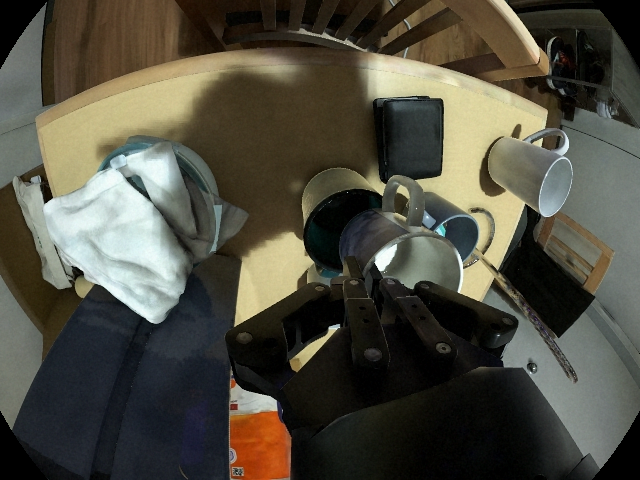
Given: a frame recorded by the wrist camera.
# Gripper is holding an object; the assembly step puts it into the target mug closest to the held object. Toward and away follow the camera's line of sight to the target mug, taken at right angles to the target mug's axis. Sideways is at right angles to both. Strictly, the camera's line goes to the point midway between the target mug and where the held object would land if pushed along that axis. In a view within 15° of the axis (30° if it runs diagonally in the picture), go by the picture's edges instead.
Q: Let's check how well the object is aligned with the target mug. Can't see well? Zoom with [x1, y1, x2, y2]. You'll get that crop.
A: [250, 160, 460, 370]
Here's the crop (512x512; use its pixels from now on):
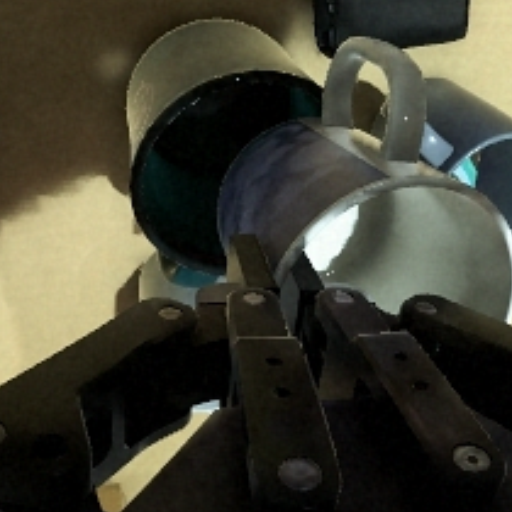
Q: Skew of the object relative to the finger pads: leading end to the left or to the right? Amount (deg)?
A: 2° left
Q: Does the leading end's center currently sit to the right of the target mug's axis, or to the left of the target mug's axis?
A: right
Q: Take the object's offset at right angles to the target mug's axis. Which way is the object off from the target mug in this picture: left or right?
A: right
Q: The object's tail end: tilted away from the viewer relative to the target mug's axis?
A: no
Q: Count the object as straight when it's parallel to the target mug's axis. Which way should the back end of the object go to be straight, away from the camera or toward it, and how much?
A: Away from the camera, 15 degrees.
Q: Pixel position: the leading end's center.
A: (308, 209)
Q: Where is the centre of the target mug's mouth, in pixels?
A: (251, 186)
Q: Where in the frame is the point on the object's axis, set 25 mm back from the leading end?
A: (327, 230)
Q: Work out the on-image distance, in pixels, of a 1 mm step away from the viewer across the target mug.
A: 1.9
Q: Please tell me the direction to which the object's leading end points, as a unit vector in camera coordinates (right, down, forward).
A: [-0.07, -0.29, 0.96]
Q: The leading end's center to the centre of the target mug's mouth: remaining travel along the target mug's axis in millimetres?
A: 22.4 mm
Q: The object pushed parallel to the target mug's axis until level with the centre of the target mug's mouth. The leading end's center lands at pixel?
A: (292, 180)
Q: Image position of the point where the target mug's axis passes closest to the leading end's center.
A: (264, 215)
